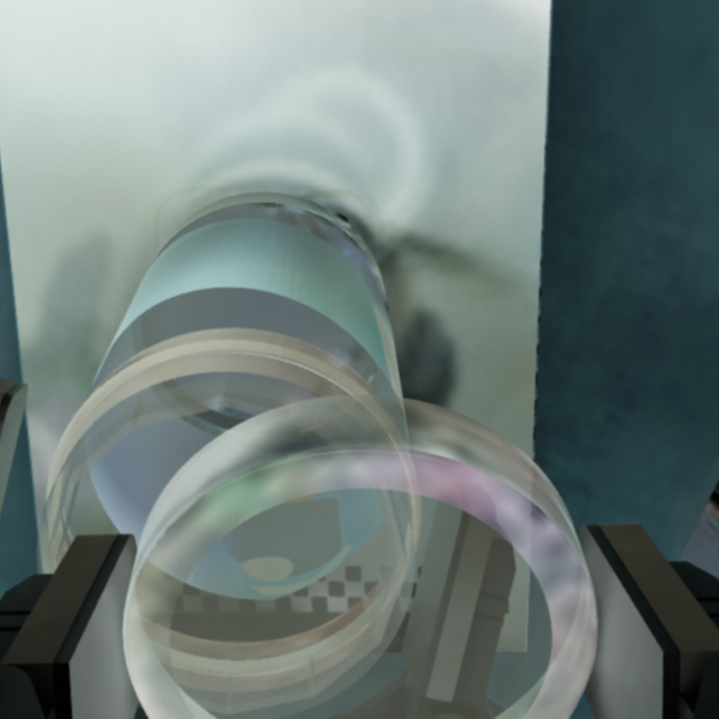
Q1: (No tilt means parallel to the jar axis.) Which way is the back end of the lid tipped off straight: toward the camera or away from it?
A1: The back end is tipped away from the camera.
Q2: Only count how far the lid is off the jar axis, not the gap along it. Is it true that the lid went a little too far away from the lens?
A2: No
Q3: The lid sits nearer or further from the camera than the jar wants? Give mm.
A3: Nearer, 5.0 mm.
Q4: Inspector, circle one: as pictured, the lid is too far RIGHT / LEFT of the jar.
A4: Right
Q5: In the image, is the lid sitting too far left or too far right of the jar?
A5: Right
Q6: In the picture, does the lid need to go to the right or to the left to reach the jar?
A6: It needs to go to the left.
